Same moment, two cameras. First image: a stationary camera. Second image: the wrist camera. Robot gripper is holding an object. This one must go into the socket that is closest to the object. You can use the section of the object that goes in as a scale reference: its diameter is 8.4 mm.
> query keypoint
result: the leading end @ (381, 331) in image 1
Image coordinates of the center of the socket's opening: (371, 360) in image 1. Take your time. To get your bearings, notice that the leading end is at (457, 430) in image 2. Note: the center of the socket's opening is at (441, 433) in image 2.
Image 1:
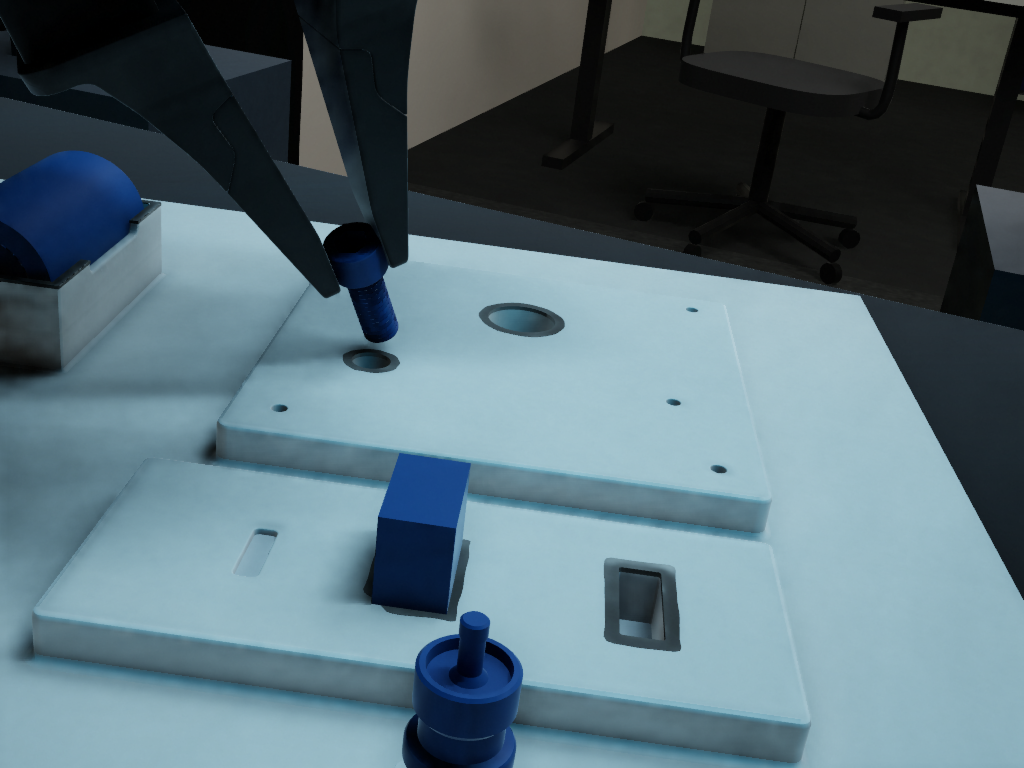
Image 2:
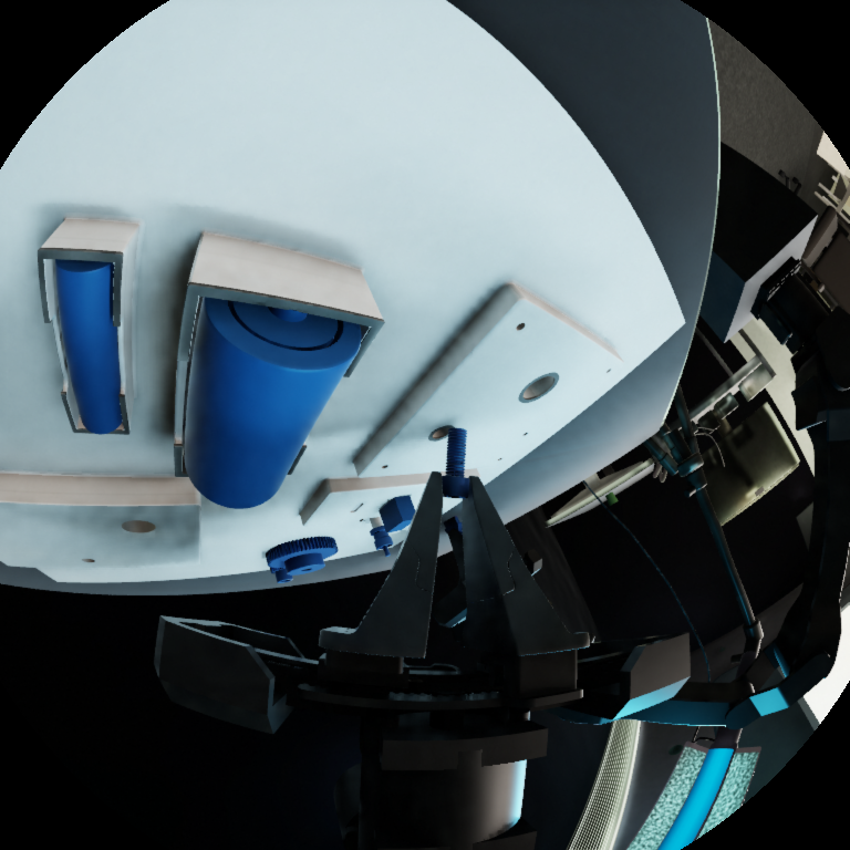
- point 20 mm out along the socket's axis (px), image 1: (377, 277)
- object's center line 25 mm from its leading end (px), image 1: (355, 254)
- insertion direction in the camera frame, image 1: [-0.12, 0.90, 0.42]
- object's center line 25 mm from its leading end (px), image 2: (453, 489)
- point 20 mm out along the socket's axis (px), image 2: (459, 473)
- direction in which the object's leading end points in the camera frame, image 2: [0.09, -0.96, 0.26]
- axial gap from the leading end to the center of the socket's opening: 4.0 mm
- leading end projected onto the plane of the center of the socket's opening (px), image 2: (454, 422)
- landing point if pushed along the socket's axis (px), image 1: (380, 346)

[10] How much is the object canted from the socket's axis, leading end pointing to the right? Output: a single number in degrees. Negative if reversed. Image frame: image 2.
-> 29

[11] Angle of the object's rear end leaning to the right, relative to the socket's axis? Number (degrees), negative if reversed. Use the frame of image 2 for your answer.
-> -29

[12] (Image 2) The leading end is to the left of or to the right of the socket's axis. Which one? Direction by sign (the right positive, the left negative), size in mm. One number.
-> 6.9

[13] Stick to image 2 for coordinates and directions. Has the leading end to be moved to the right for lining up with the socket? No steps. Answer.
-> no

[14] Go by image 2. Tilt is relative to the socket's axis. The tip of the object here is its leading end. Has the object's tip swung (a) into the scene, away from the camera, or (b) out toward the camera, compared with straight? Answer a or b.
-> b

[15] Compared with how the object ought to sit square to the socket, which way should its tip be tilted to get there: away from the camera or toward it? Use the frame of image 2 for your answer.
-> Away from the camera

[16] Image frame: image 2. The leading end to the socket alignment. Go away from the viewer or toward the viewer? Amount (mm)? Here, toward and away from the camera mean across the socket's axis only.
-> away, 4.7 mm

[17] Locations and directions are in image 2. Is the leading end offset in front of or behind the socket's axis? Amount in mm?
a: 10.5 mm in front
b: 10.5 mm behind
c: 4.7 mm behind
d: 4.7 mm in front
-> d

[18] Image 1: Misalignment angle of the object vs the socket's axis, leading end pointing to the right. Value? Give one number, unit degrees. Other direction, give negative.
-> 16

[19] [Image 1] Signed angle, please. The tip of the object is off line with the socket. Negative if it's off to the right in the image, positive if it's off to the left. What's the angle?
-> -16°
